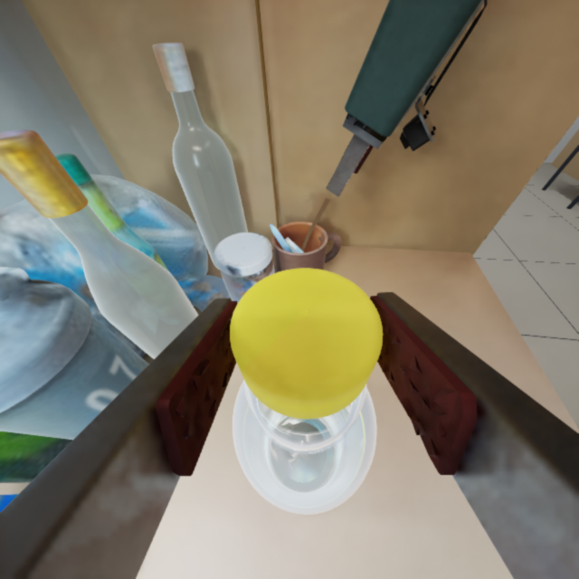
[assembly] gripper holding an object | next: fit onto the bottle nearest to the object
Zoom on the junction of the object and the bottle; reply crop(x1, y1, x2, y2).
crop(170, 260, 430, 520)
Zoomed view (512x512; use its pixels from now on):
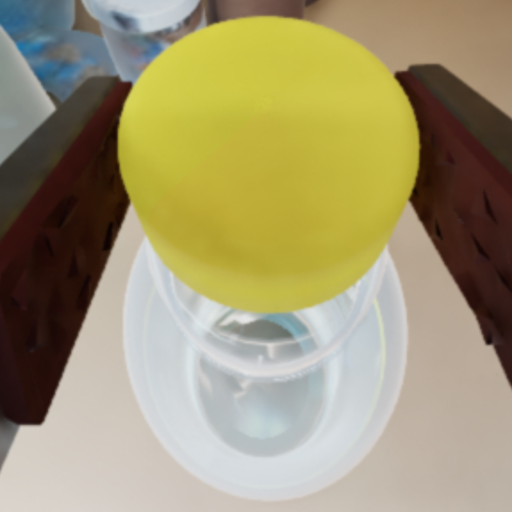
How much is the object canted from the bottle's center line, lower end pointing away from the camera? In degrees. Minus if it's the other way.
-1.9
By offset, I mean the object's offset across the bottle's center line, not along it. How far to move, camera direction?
6.3 mm toward the camera.
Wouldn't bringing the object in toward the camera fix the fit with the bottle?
Yes
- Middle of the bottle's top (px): (264, 218)
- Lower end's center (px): (264, 171)
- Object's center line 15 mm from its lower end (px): (265, 117)
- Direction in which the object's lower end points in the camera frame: [0.04, 0.68, 0.73]
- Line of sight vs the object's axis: 28.3°
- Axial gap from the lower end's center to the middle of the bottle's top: 3.0 mm
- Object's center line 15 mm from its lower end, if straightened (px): (265, 120)
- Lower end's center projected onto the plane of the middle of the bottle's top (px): (264, 180)
